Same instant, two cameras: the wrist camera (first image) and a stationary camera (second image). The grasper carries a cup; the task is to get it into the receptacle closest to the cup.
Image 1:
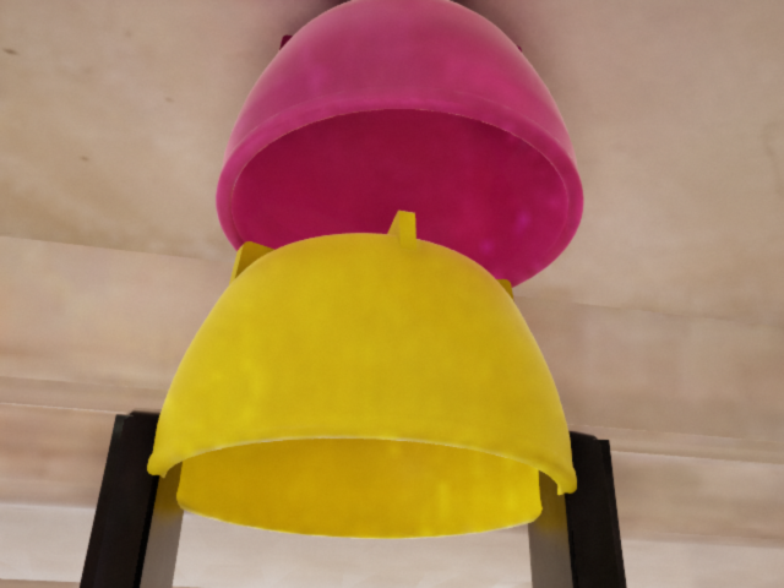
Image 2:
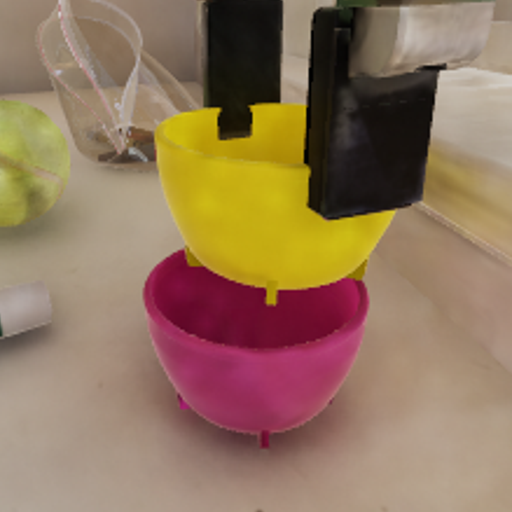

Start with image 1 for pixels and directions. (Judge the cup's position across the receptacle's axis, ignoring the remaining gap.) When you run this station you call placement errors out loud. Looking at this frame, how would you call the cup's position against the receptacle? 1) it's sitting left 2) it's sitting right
1
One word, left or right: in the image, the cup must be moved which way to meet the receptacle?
right
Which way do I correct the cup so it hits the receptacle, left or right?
right
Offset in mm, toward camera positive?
-3.5 mm
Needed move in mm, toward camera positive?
3.5 mm
